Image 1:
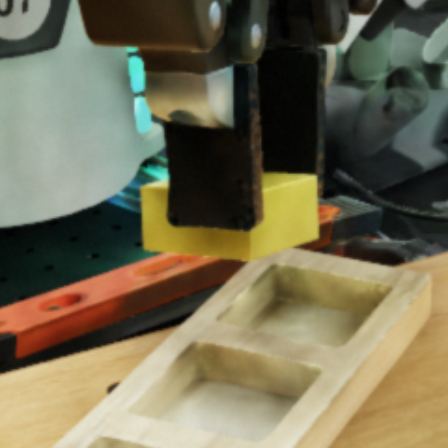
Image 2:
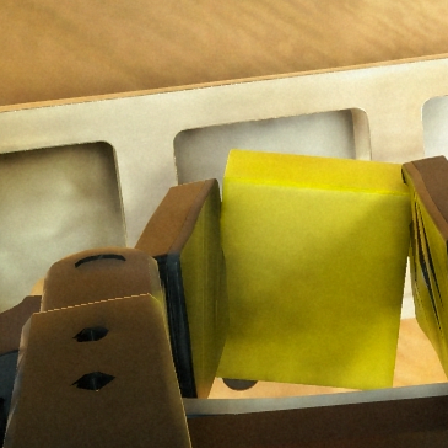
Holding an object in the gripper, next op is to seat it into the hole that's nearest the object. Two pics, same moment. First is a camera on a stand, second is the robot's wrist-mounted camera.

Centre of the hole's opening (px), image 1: (226, 389)
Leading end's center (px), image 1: (231, 245)
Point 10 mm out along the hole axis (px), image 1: (224, 354)
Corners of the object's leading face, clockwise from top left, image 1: (142, 251), (214, 230), (319, 239), (251, 262)
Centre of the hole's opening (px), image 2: (280, 212)
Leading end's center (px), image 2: (309, 250)
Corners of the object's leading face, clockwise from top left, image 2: (229, 147), (407, 162), (384, 347), (216, 334)
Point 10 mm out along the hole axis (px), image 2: (289, 223)
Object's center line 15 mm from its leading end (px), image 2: (310, 288)
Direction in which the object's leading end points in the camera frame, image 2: [0.00, -0.28, 0.96]
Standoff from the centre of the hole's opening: 39.5 mm
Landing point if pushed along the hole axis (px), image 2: (269, 202)
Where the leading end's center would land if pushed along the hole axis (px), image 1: (237, 387)
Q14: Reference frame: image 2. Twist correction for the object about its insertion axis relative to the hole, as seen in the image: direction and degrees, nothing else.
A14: counterclockwise 11°
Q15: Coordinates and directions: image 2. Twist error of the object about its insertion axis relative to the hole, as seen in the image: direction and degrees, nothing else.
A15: clockwise 11°
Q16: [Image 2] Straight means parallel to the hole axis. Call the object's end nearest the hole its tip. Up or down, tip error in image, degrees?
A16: Up 8°
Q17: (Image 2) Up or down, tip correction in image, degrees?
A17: Down 8°
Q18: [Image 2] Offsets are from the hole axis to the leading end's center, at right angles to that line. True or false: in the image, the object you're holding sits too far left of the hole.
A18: True
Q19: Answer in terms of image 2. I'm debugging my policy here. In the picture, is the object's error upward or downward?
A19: Upward
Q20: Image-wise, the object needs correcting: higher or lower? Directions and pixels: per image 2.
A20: Lower
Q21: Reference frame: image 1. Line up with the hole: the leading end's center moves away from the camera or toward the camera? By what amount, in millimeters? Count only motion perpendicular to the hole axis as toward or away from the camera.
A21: Toward, 0.8 mm
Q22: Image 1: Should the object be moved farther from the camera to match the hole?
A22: No
